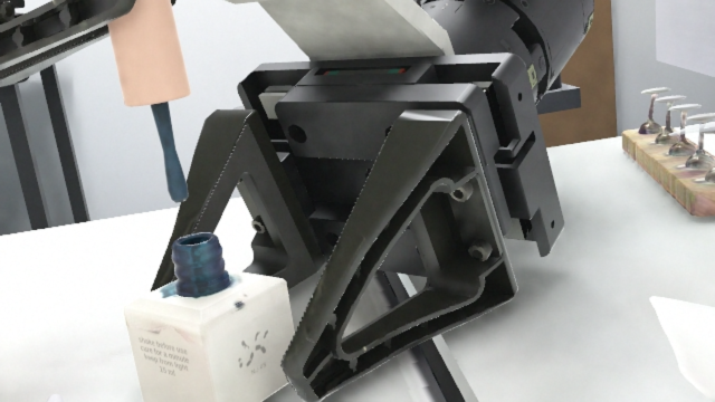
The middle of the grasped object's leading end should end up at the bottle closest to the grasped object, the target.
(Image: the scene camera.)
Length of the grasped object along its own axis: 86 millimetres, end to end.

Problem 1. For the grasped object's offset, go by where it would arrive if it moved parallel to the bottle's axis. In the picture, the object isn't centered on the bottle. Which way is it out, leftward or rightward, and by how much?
Leftward, 2 mm

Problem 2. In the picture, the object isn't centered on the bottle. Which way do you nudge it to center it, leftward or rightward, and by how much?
Rightward, 2 mm

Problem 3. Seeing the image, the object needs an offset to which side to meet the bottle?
The right
